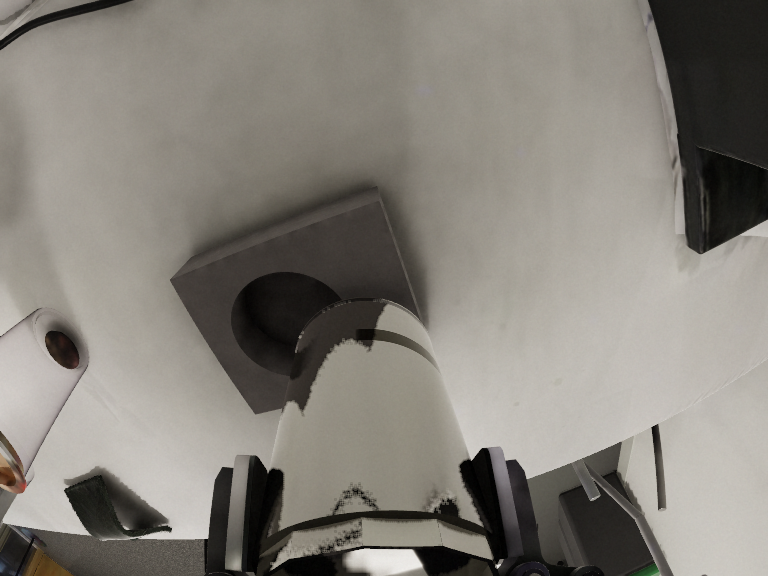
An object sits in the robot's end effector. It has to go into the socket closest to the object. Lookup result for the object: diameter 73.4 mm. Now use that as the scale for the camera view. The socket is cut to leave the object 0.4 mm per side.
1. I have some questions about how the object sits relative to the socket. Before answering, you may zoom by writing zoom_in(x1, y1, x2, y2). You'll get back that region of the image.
zoom_in(170, 116, 630, 576)
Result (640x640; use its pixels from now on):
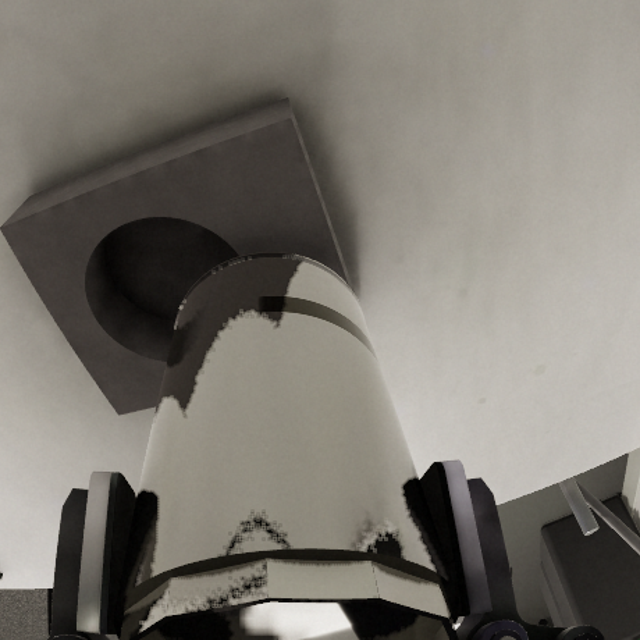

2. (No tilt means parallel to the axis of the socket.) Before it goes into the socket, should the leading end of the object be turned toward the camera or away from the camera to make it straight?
toward

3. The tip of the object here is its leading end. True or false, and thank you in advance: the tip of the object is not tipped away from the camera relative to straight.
False

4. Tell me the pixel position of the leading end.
(270, 339)

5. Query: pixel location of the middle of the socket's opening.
(167, 295)

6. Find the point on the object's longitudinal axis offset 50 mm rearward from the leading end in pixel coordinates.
(274, 426)

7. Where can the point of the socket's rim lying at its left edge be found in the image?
(84, 282)

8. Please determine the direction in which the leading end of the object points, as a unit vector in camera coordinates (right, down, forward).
[-0.07, -0.37, 0.93]

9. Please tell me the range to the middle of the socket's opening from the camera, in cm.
23.7 cm

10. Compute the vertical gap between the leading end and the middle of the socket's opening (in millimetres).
28.9 mm

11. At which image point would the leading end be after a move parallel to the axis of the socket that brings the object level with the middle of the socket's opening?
(269, 298)

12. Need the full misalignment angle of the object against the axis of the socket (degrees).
5.3°
